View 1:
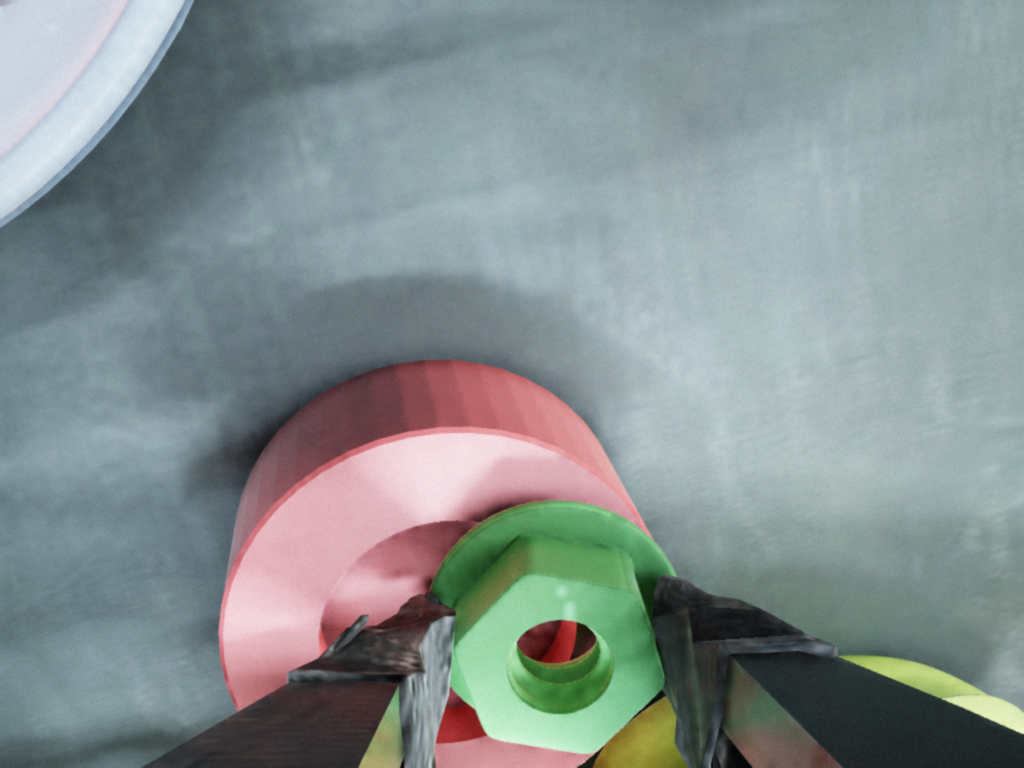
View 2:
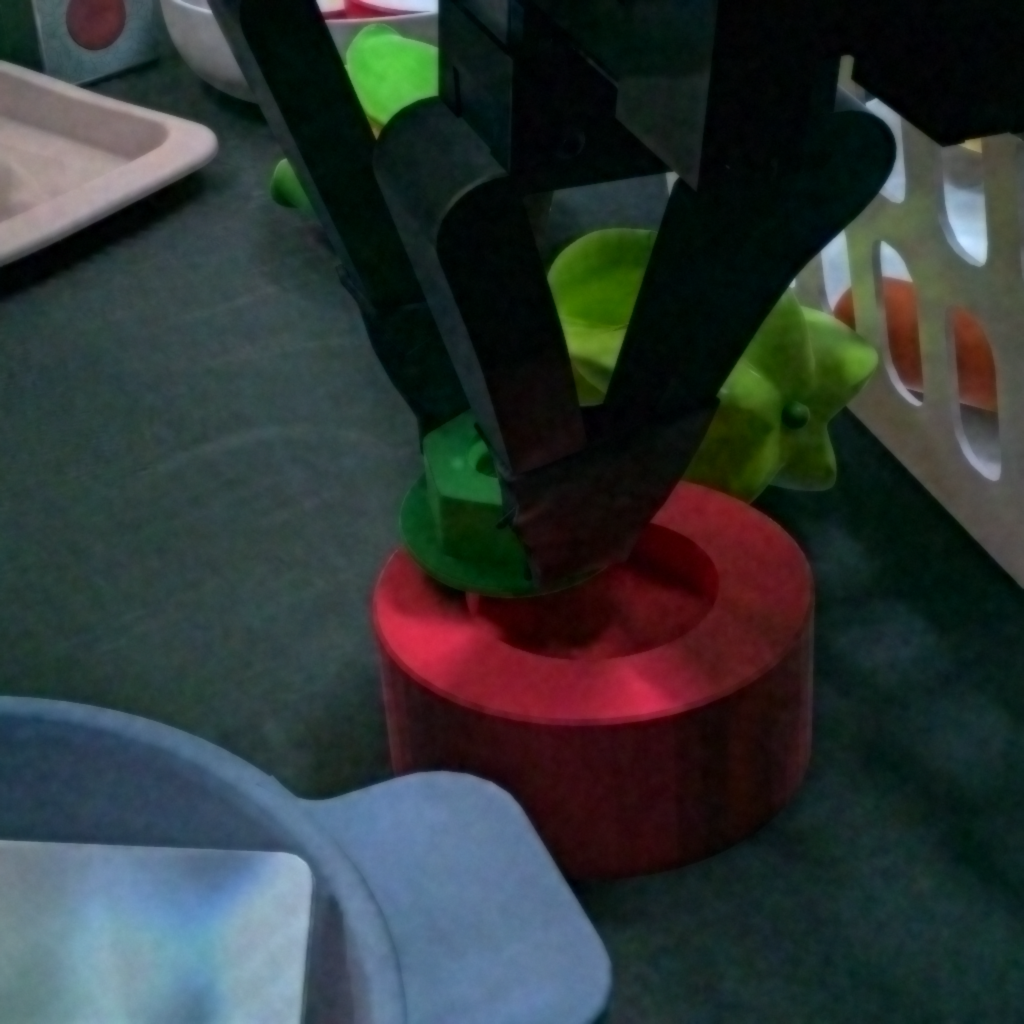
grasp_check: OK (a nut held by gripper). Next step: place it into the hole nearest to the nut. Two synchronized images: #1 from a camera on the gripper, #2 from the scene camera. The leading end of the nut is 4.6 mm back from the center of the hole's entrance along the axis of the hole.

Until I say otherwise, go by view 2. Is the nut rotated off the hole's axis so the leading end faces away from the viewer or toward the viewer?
Away
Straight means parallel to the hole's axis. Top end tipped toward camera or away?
toward
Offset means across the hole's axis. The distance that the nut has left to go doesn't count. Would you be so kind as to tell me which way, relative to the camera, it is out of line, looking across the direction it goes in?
Away from the camera
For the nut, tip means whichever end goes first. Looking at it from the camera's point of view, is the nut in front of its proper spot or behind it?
behind
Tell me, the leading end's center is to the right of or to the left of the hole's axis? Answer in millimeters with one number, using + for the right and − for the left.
-9.9
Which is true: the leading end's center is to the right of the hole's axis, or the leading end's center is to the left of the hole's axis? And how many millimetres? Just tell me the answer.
Left, 9.9 mm
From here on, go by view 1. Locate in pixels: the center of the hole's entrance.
(449, 636)
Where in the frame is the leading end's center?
(554, 615)
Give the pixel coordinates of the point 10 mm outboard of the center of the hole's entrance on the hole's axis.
(457, 678)
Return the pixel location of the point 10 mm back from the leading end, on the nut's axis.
(558, 654)
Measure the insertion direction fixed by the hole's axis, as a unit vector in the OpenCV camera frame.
[-0.15, -0.35, 0.93]
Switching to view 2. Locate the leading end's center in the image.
(518, 520)
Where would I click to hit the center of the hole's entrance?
(591, 584)
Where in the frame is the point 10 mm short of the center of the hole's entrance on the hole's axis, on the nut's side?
(588, 524)
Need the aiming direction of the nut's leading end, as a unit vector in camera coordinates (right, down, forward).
[0.07, 0.76, 0.64]
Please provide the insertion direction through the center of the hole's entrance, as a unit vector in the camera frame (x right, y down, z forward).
[0.07, 0.85, 0.53]
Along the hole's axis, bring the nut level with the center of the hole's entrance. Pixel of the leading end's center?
(520, 547)
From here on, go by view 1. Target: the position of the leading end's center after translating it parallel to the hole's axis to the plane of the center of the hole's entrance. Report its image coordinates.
(548, 597)
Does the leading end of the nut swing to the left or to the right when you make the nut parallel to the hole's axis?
Left
